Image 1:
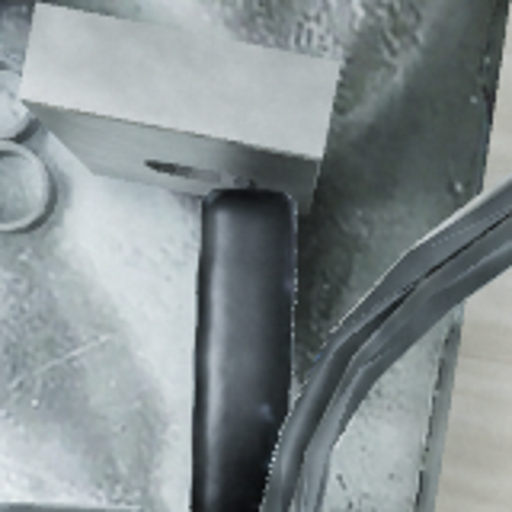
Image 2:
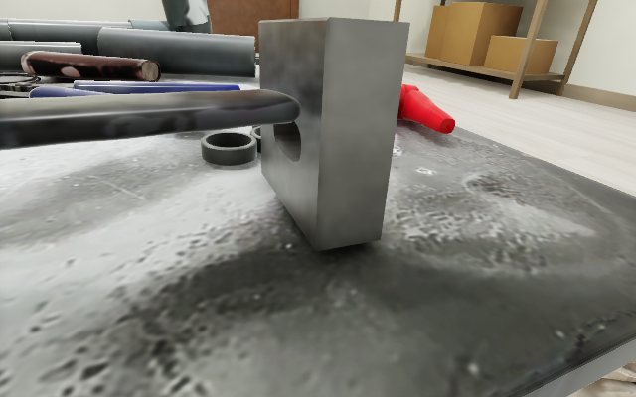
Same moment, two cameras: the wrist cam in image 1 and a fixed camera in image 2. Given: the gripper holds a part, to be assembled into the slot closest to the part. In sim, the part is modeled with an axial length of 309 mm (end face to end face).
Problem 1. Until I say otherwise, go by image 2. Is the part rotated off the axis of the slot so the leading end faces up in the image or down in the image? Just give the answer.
up
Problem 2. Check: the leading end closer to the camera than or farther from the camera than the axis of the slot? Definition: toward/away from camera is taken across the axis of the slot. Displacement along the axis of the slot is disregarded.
closer
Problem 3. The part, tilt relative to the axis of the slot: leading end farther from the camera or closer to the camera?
farther
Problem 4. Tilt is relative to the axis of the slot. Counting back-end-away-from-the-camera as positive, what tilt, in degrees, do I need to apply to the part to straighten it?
9 degrees
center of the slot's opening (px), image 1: [201, 175]
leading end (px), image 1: [249, 189]
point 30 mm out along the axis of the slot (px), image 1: [176, 307]
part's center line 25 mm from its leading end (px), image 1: [245, 309]
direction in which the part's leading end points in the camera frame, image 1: [0.04, -1.00, -0.03]
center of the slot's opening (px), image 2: [285, 135]
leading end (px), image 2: [286, 104]
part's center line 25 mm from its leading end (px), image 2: [174, 111]
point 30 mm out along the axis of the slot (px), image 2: [169, 141]
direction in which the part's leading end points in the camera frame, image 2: [0.86, -0.18, 0.47]
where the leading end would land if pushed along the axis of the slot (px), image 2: [301, 104]
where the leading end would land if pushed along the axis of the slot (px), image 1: [252, 173]
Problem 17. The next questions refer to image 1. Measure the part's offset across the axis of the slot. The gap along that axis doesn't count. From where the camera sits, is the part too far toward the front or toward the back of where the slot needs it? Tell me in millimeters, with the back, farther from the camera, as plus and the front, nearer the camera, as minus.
-11.9 mm
